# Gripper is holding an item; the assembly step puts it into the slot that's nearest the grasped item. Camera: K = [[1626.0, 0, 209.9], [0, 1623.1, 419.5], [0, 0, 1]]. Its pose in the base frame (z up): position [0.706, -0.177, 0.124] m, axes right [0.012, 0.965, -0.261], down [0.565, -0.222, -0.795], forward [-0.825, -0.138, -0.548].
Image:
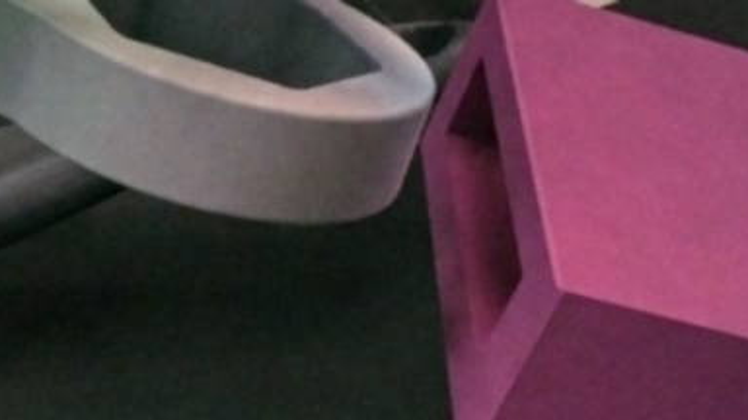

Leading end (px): [417, 135]
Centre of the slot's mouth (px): [479, 197]
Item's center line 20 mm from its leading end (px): [191, 64]
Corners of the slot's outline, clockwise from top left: [482, 53], [523, 275], [477, 361], [444, 134]
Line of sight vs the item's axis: 83 degrees
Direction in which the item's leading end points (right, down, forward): [0.96, 0.29, 0.05]
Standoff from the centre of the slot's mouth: 11.7 mm
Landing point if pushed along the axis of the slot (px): [545, 170]

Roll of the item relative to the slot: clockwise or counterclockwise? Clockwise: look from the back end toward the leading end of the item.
Counterclockwise

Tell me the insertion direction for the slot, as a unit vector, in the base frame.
[0.00, 0.85, -0.52]

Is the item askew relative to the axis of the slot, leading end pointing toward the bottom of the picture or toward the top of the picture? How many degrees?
2 degrees down

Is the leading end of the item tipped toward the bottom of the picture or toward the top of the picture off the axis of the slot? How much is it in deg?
2 degrees down

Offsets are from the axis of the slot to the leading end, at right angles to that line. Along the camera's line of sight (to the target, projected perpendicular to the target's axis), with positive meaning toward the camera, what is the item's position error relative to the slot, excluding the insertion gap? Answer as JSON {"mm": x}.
{"mm": 16.3}

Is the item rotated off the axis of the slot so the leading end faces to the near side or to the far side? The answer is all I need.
Near side

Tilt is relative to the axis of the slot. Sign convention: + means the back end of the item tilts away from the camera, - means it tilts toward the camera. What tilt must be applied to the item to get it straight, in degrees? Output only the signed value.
-7

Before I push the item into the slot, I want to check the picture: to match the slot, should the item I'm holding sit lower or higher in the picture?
lower
